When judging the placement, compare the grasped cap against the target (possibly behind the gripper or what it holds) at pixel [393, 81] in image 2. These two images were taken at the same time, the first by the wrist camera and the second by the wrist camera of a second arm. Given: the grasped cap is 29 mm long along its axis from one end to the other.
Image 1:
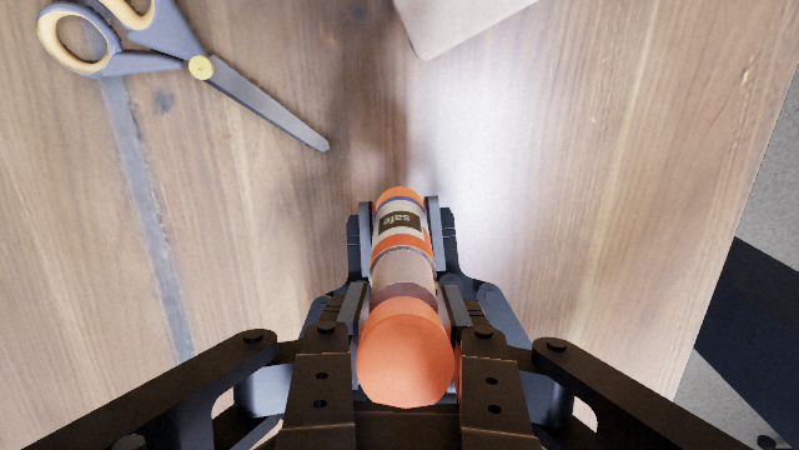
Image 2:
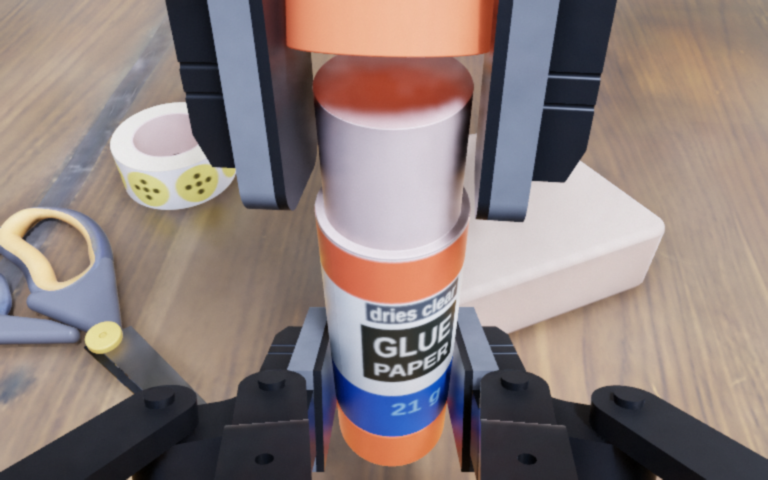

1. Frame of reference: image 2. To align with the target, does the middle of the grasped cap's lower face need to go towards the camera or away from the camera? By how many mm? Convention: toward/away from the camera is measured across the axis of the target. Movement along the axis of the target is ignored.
4.4 mm away
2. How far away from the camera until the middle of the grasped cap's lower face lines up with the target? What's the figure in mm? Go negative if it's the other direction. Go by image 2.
+4.4
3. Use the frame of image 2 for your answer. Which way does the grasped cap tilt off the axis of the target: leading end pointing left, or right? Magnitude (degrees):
1° left
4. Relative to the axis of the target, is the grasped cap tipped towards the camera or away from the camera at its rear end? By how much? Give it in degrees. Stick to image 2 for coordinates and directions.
24° away
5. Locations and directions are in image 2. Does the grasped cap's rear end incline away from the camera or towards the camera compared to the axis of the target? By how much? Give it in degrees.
24° away
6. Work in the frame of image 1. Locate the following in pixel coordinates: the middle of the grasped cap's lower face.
(403, 336)
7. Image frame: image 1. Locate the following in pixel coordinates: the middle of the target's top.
(403, 311)
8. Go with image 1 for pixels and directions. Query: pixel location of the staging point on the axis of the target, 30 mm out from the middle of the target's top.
(406, 374)
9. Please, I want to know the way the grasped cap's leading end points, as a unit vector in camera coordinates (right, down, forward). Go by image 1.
[-0.01, 0.01, 1.00]
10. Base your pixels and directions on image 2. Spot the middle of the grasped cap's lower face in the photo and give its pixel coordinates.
(388, 47)
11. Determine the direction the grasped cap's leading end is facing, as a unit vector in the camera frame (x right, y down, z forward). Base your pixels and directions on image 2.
[-0.02, 0.93, 0.37]
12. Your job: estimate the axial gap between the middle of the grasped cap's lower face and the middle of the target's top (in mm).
7.9
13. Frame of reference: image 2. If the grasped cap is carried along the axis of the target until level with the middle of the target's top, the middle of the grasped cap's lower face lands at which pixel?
(388, 98)
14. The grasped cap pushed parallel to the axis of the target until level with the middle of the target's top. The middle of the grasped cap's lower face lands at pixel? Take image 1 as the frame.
(402, 322)
